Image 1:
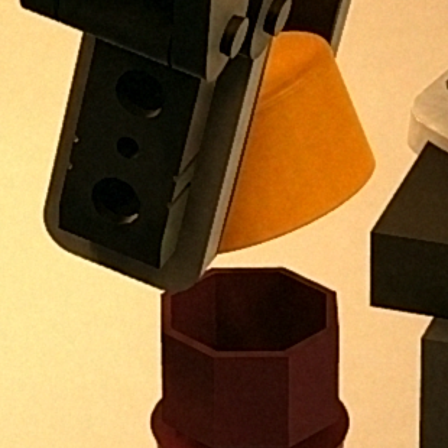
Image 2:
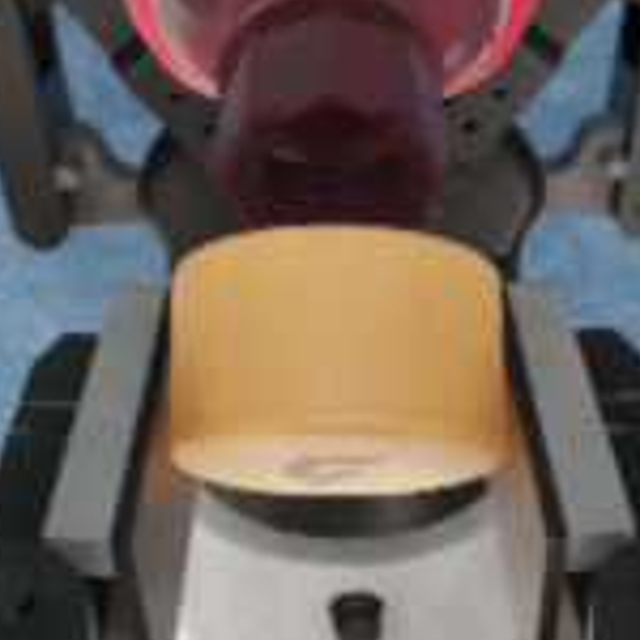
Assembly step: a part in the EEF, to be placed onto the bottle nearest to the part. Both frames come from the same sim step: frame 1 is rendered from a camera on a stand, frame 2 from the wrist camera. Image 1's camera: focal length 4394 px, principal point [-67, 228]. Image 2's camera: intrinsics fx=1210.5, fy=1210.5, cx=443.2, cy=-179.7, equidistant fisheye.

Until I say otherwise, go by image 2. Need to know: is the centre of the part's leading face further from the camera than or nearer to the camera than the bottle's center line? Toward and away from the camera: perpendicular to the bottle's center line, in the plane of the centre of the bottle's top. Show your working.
Image 2: leading end at [336, 285], bottle at [332, 183]
Image 1: leading end at [265, 202], bottle at [249, 311]
Let g be the gap along the axis, d the offset away from image 2's camera, and s the offset to the right in image 2
s ≈ 0.3 mm
In image 2 it looks 9.7 mm out along the axis: 0.68 g + 0.73 d = 9.7
In image 1 it looks 2.2 mm across the axis (right is positive): -0.93 d - 0.37 s = 2.2
Solving: g = 16.9 mm, d = -2.5 mm
=> Nearer
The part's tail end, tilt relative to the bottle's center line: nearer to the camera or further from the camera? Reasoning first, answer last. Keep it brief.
Leading end at [336, 285]
10 mm back along its center line: [337, 386]
If it were straight, that would be at [338, 367]
The difference has a component of 24.9 px further from the camera
At about 6.7 px/mm, that's 24.9 / 6.7 = 3.7 mm
Its tail end leans asin(3.7 / 10) = 22° that way, so its leading end points nearer to the camera
=> Further
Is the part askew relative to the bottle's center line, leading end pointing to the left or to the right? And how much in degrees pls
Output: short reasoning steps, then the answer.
Leading end at [336, 285]
10 mm back along its center line: [337, 386]
If it were straight, that would be at [338, 367]
The difference has a component of 1.8 px to the left
At about 11.31 px/mm, that's 1.8 / 11.31 = 0.2 mm
Its tail end leans asin(0.2 / 10) = 1° that way, so its leading end points to the right
=> 1° right
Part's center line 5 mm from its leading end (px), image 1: [252, 168]
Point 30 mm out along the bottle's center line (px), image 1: [248, 109]
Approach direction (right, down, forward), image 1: [0.04, 0.87, 0.49]
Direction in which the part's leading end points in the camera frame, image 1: [0.37, 0.88, 0.30]
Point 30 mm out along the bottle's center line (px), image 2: [336, 412]
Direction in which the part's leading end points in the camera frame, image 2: [-0.04, -0.74, 0.67]
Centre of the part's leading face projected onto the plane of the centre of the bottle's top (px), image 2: [334, 166]
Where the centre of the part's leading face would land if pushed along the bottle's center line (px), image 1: [266, 315]
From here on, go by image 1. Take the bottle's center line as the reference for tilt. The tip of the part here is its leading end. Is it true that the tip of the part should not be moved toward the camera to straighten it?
Yes
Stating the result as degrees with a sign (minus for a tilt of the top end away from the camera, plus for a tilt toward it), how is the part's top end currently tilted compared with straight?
-9°
